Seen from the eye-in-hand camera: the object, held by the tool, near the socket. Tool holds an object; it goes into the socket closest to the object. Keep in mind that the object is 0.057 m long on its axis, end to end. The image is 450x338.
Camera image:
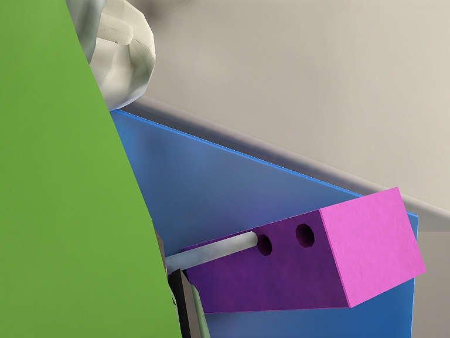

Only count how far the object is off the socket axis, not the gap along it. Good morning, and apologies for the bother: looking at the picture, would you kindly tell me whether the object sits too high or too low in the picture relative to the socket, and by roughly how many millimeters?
Too high, by 3.6 mm
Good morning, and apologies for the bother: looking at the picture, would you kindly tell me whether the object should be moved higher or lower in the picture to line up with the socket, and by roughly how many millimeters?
Lower, by 3.6 mm
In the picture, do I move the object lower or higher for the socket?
Move it lower in the picture.
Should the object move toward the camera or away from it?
toward
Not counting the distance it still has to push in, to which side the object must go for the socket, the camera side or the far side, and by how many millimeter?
To the camera side, 3.2 mm.
